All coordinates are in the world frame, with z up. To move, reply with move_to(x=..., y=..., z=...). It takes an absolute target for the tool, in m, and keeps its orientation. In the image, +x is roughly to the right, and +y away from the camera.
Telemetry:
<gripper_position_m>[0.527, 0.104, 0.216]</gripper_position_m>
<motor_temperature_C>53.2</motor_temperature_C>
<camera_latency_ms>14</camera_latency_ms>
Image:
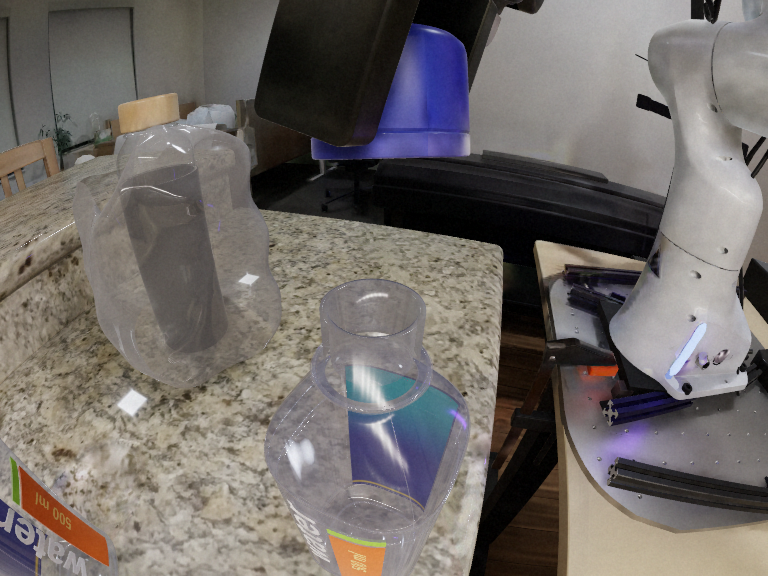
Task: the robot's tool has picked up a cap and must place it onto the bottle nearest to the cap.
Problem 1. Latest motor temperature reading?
53.2 C

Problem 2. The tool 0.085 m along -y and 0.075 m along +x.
move_to(x=0.602, y=0.019, z=0.216)
